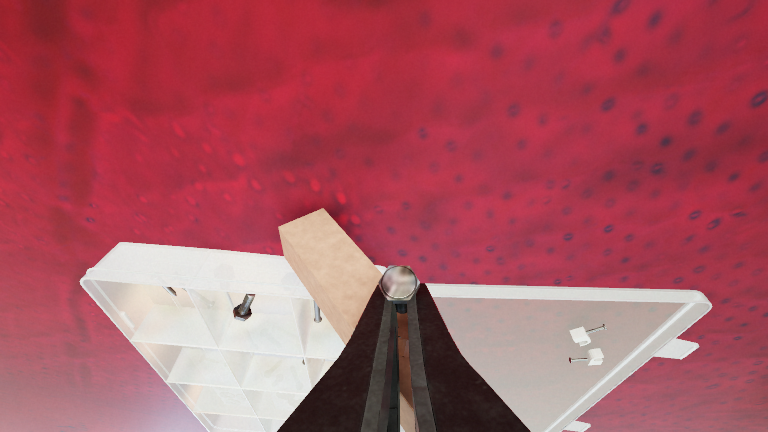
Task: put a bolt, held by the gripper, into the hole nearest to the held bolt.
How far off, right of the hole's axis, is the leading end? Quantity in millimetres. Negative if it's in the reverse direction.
-3.2
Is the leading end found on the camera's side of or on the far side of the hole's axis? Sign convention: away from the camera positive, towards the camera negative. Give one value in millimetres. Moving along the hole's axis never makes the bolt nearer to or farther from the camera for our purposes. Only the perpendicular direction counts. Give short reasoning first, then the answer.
Leading end at [402, 306], hole at [405, 348]
Gap along the axis ≈ 14.9 mm
Pushed straight in, it lands at [398, 330]
Its miss has a component of 15.3 px away from the camera
Scale that way ≈ 2.77 px/mm
Offset = 15.3 / 2.77 = 5.5 mm
Final answer: +5.5
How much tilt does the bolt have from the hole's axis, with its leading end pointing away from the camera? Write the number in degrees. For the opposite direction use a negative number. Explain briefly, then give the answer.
Leading end at [402, 306]
20 mm back along its center line: [398, 282]
If it were straight, that would be at [409, 266]
The difference has a component of 15.8 px towards the camera
At about 2.95 px/mm, that's 15.8 / 2.95 = 5.4 mm
Its tail end leans asin(5.4 / 20) = 16° that way, so its leading end points away from the camera
Final answer: +16
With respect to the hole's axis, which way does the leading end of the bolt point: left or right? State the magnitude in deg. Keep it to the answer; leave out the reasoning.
right, 5 deg
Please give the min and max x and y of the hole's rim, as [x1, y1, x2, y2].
[395, 339, 414, 357]
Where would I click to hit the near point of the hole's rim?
[403, 357]
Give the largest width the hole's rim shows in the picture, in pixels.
19 px
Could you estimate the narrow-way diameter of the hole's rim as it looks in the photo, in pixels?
17 px
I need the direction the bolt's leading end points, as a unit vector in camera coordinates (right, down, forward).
[0.09, 0.54, 0.84]
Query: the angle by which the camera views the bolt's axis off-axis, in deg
19 deg
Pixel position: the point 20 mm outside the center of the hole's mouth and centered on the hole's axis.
[411, 315]
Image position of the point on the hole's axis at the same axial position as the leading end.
[409, 324]
